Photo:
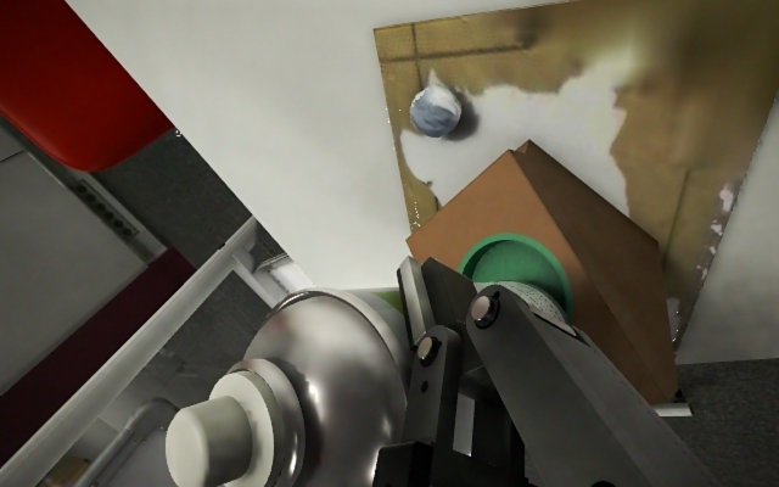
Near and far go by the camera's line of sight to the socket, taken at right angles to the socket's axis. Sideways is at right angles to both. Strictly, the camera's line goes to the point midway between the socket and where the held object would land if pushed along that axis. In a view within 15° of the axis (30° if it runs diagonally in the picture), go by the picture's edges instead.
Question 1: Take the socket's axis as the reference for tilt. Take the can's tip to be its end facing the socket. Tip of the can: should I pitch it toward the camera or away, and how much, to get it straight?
Toward, 9°
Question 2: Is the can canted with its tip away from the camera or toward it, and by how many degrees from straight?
Tip away from the camera, 9°
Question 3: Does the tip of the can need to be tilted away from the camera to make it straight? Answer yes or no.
no
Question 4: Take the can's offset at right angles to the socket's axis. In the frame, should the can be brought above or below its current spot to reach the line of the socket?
Above
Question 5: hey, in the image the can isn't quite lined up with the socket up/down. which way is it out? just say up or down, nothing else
down
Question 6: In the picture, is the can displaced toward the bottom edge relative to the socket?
Yes
